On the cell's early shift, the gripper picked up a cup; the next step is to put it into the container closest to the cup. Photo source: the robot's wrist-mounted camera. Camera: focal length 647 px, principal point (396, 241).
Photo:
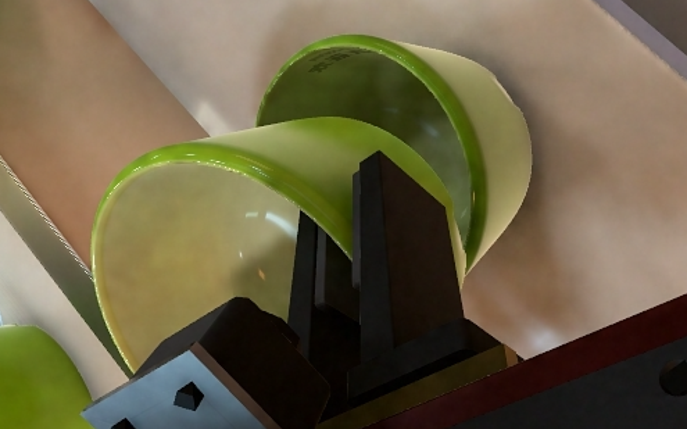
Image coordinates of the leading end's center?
(350, 236)
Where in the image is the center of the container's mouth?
(351, 186)
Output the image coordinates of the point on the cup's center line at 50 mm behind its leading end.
(273, 303)
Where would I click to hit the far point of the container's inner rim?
(268, 222)
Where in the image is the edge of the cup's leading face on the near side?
(452, 196)
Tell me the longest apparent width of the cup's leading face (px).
245 px
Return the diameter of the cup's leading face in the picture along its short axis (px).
192 px
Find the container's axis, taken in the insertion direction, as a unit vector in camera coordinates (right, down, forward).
[0.56, -0.28, 0.78]
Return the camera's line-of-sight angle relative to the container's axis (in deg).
40°
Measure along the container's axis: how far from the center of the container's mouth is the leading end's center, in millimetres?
13.1 mm
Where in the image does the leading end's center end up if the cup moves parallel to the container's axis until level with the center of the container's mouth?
(371, 227)
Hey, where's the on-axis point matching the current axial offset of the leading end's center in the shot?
(329, 193)
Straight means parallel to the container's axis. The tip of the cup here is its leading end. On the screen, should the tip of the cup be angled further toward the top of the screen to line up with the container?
No
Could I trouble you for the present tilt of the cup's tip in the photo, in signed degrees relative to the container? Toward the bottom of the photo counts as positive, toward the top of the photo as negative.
-10°
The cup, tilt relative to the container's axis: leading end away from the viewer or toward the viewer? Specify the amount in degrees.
Away, 5°
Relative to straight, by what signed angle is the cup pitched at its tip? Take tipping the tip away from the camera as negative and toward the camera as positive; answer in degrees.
-5°
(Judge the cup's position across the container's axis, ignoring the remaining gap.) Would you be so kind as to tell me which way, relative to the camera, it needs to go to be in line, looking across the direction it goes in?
Away from the camera
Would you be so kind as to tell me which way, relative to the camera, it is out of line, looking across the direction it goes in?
Toward the camera
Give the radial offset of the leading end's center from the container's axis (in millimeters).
17.6 mm
